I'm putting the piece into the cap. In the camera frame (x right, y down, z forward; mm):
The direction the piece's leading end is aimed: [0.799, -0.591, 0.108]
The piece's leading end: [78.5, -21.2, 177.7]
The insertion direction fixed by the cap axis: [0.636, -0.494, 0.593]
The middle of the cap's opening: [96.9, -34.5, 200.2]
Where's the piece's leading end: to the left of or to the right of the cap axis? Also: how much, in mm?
right, 2.3 mm
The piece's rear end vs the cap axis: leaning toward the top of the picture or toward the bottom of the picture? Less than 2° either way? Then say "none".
down
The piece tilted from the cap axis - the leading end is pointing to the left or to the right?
right
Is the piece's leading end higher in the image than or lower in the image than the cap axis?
higher
